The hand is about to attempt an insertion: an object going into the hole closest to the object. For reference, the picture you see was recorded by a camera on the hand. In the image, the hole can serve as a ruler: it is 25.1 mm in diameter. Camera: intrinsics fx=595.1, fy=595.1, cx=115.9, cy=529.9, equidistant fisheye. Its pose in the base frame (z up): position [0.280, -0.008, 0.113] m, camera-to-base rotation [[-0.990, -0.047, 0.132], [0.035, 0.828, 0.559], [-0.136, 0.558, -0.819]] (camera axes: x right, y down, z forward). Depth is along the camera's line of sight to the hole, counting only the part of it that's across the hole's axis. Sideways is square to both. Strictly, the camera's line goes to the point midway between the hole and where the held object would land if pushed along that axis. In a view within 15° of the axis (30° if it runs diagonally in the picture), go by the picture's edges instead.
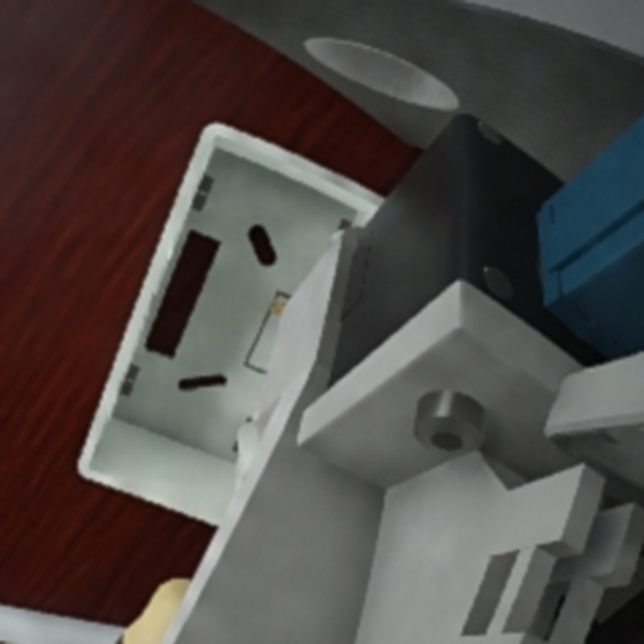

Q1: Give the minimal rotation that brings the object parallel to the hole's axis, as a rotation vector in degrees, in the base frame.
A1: [-11, 4, 5]
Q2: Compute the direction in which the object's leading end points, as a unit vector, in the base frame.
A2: [-0.39, -0.90, -0.20]
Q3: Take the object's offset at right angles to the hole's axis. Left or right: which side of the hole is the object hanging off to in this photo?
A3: right
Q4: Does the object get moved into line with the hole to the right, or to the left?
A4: left
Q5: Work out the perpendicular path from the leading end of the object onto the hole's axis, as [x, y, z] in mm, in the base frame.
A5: [5.1, -1.6, -1.5]
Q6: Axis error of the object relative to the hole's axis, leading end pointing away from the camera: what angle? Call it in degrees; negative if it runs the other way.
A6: 12.6
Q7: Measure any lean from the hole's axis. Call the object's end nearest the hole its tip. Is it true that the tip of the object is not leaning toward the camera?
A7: Yes
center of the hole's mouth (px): [382, 74]
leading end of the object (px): [199, 589]
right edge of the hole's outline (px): [453, 105]
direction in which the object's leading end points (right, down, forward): [0.38, -0.84, -0.39]
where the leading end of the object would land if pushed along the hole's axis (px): [413, 86]
